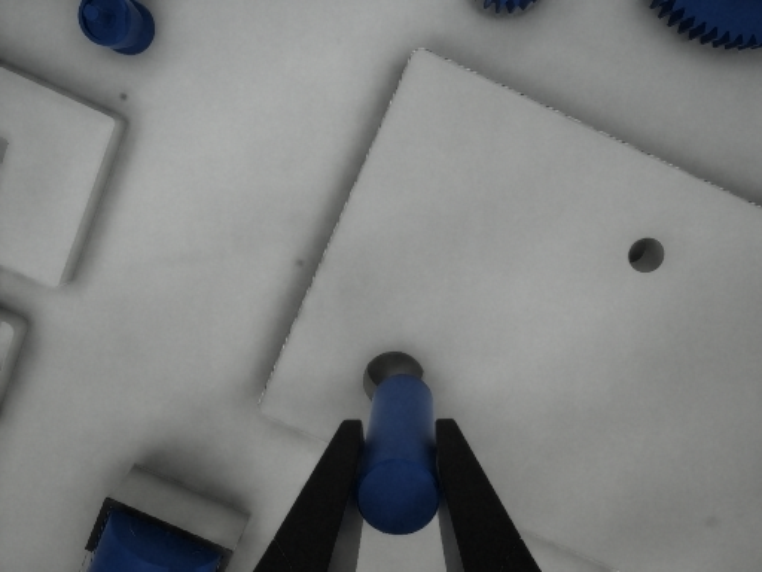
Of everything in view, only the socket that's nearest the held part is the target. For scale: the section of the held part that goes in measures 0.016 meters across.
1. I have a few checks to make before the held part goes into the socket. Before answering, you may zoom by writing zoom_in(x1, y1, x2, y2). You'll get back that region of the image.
zoom_in(290, 320, 520, 550)
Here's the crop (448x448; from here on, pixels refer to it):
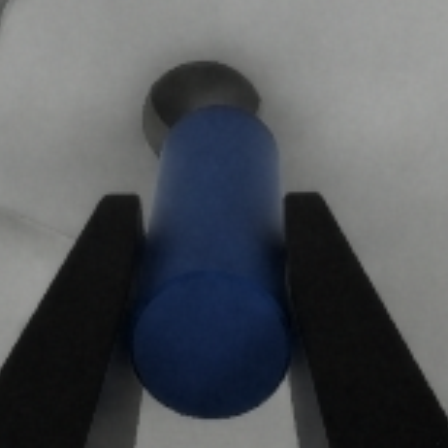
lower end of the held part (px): [220, 159]
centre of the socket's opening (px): [203, 119]
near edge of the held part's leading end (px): [223, 103]
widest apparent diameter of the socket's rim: 121 px
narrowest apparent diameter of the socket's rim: 114 px
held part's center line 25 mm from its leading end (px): [216, 237]
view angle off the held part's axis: 21°
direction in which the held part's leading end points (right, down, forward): [0.05, -0.19, 0.98]
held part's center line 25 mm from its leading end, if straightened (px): [217, 239]
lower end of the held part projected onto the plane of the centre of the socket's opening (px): [220, 144]
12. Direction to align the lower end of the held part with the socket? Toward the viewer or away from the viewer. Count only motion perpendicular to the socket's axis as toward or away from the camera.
toward
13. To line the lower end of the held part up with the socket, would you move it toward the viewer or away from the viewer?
toward
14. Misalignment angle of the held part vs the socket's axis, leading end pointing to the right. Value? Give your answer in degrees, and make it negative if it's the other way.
0
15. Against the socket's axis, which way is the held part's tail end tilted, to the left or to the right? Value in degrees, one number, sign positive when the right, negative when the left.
0
